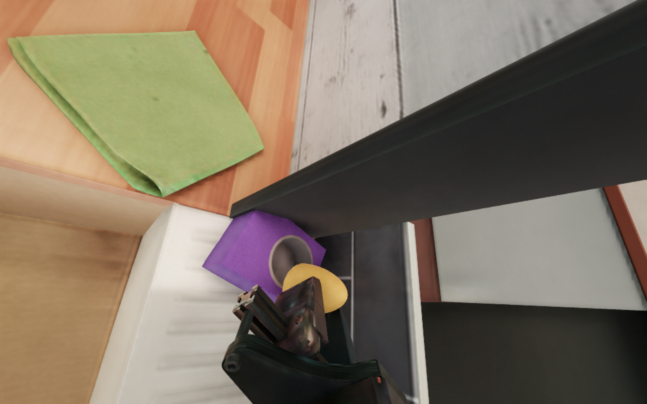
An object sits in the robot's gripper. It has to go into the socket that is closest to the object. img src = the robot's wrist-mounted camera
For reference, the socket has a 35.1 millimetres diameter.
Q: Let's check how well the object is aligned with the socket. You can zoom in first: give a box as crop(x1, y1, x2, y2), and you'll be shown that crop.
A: crop(240, 180, 430, 370)
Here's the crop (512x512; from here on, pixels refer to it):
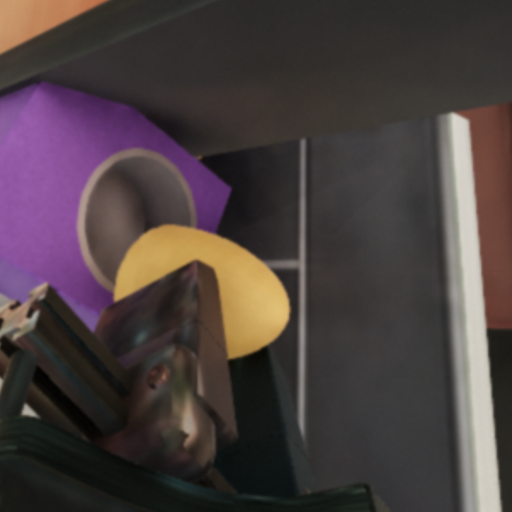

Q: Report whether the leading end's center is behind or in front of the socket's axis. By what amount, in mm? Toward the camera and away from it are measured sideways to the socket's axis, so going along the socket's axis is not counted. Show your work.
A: Leading end at (165, 288), socket at (141, 221)
Gap along the axis ≈ 3.4 mm
Pushed straight in, it lands at (157, 287)
Its miss has a component of 16.7 px away from the viewer
Scale that way ≈ 2.98 px/mm
Offset = 16.7 / 2.98 = 5.6 mm
=> Behind, 5.6 mm

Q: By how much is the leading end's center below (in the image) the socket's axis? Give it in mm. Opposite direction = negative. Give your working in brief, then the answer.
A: Leading end at (165, 288), socket at (141, 221)
Gap along the axis ≈ 3.4 mm
Pushed straight in, it lands at (157, 287)
Its miss has a component of 66.5 px toward the bottom of the picture
Scale that way ≈ 3.89 px/mm
Offset = 66.5 / 3.89 = 17.1 mm
=> 17.1

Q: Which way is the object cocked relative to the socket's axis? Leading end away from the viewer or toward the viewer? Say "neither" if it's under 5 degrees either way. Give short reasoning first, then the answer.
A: Leading end at (165, 288)
30 mm back along its center line: (243, 304)
If it were straight, that would be at (246, 290)
The difference has a component of 3.7 px toward the viewer
At about 3.05 px/mm, that's 3.7 / 3.05 = 1.2 mm
Its tail end leans asin(1.2 / 30) = 2° that way, so its leading end points away from the viewer
=> neither

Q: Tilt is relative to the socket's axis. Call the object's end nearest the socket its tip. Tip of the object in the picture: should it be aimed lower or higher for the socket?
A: lower

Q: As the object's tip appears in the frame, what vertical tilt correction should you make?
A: Tip tilted down
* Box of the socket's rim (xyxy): [85, 156, 190, 291]
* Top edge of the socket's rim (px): (142, 156)
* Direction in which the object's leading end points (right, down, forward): [-0.66, 0.13, 0.74]
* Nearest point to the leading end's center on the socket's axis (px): (149, 221)
